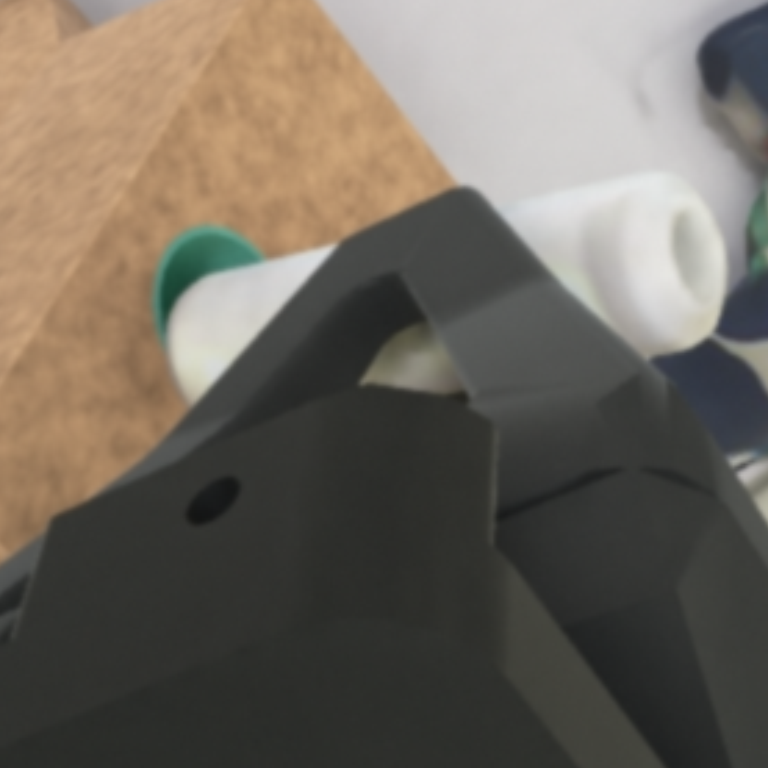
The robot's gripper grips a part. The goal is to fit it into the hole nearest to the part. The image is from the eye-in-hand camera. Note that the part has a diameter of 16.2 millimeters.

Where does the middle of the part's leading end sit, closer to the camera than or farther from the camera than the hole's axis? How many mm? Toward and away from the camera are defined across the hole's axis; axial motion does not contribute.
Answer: 7.7 mm closer

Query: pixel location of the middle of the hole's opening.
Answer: (226, 319)

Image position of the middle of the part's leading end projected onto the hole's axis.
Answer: (247, 313)

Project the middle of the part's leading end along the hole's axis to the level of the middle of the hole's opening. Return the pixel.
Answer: (186, 363)

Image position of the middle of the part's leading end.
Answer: (208, 356)

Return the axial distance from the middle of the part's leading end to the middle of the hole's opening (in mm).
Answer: 3.1

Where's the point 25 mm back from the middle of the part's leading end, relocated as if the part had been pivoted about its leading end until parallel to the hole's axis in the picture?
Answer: (396, 298)

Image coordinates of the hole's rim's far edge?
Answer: (282, 302)

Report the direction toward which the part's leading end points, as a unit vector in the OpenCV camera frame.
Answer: [-0.85, 0.19, 0.48]

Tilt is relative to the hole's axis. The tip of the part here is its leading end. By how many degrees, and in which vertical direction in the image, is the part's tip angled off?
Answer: 4° up

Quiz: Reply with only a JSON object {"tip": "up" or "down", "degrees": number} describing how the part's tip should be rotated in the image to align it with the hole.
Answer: {"tip": "down", "degrees": 4}
